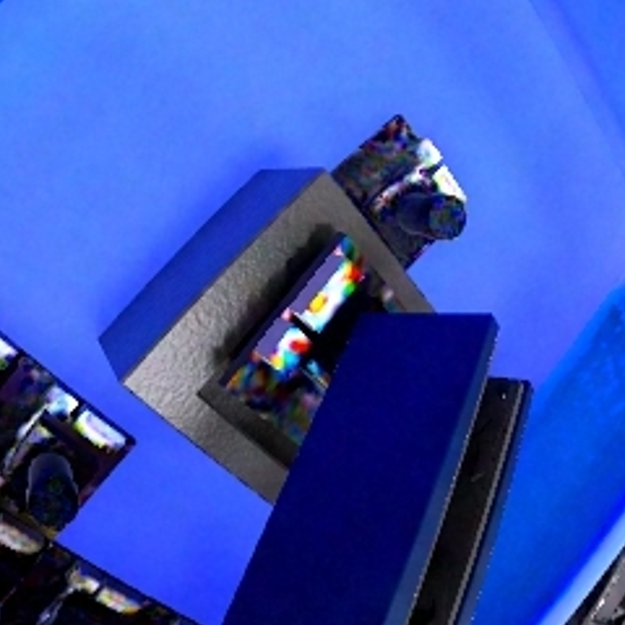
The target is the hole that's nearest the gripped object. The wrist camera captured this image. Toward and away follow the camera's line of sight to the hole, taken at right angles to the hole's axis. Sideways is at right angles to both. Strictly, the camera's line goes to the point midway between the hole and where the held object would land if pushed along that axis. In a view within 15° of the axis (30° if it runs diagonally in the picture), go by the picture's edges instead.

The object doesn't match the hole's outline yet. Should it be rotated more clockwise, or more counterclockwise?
It should be rotated more clockwise.
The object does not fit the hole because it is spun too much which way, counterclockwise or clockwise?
counterclockwise
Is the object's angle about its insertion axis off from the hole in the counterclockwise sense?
Yes.
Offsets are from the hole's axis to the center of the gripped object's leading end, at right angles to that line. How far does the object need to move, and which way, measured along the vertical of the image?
6 mm toward the bottom
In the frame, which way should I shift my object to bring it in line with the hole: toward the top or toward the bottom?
bottom
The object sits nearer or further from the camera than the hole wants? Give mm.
Nearer, 4 mm.
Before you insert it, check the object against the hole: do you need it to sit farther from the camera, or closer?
Farther
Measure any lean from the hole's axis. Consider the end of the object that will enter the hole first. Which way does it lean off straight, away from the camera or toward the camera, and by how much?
Toward the camera, 12.3°
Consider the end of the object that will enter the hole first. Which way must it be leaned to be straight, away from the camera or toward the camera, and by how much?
Away from the camera, 12.3°
